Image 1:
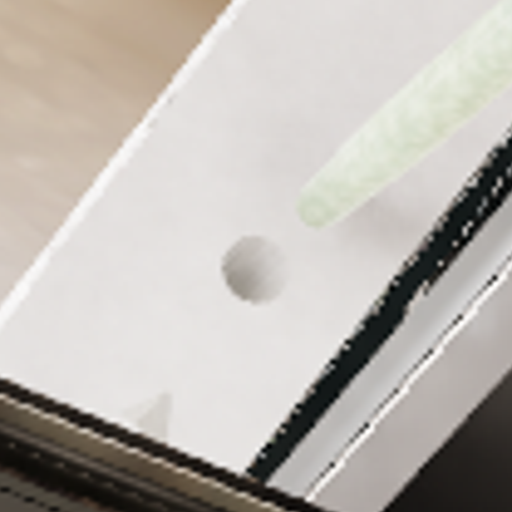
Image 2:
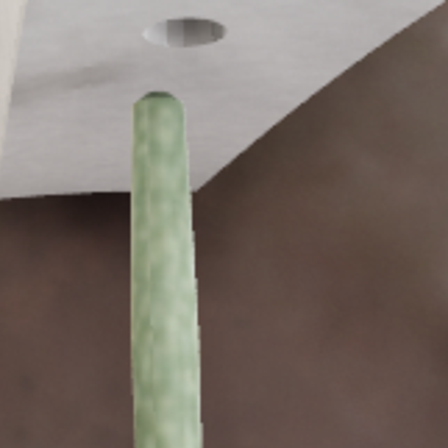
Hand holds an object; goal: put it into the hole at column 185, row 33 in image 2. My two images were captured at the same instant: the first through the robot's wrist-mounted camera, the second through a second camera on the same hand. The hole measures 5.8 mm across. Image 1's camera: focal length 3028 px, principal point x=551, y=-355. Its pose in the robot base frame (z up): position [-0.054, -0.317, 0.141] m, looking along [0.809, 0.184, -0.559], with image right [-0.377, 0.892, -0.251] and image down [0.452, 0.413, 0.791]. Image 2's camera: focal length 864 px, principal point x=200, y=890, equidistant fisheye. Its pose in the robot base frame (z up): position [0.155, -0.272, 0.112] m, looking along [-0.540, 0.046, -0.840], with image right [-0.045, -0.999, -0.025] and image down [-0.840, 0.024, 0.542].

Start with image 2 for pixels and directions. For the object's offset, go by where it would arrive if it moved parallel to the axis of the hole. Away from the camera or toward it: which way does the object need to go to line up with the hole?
toward

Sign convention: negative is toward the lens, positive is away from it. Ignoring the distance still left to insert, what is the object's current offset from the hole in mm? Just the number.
6

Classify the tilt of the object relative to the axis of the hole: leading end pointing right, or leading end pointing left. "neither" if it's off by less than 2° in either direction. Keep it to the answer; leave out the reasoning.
neither

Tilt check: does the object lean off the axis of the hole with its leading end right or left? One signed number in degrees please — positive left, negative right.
-1
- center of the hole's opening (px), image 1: x=255, y=269
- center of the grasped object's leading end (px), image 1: x=314, y=209
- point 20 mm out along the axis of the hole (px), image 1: x=331, y=197
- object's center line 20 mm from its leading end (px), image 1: x=398, y=137
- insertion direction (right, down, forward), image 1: [-0.38, 0.45, 0.81]
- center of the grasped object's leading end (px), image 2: x=157, y=94
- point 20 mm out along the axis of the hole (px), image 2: x=198, y=273
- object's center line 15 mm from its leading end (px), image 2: x=162, y=264
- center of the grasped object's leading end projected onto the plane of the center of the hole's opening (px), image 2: x=156, y=60
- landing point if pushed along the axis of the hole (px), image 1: x=302, y=221

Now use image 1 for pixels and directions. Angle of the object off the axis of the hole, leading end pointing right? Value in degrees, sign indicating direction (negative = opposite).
-1

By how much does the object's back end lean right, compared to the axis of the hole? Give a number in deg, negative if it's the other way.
1
